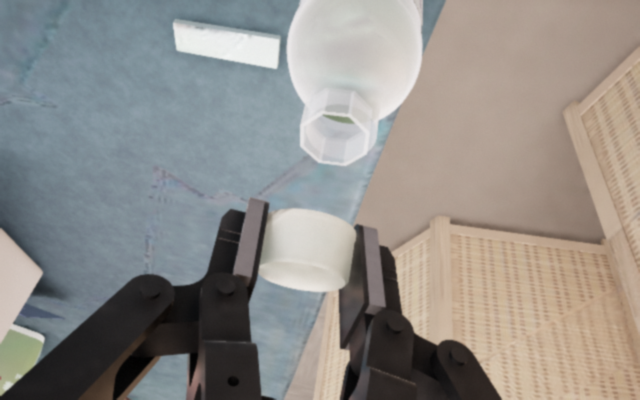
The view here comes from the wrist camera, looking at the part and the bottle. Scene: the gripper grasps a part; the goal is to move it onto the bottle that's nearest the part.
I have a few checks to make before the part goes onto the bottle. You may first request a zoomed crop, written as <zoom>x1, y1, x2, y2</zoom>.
<zoom>190, 0, 430, 240</zoom>
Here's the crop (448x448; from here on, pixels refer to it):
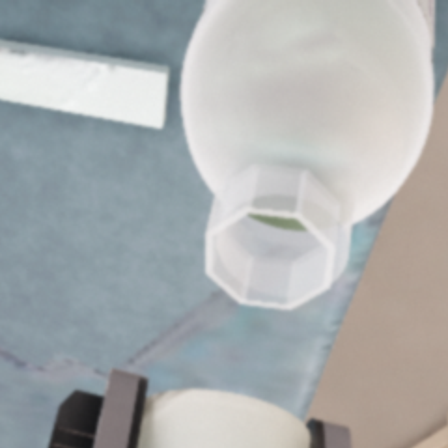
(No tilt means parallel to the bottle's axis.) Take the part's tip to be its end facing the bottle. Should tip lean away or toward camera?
away
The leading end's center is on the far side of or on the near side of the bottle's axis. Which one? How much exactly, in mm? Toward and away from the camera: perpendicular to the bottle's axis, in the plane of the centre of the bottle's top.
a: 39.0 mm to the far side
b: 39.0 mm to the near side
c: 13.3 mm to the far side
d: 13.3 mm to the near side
c
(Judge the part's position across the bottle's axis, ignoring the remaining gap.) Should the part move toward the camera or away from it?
toward
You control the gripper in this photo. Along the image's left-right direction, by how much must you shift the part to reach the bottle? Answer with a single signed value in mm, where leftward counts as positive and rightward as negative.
-3.1 mm
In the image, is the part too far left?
Yes
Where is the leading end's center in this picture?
(222, 427)
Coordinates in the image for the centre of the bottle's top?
(269, 260)
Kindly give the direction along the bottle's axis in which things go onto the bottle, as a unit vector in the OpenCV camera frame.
[0.13, -0.73, 0.67]
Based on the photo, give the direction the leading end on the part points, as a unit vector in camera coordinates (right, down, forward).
[0.15, -0.89, 0.42]
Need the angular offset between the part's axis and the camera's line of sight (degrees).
68°
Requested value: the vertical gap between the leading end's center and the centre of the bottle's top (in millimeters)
31.3 mm
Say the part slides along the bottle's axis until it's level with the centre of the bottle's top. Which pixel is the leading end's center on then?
(244, 307)
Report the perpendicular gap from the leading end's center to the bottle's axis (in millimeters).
13.6 mm
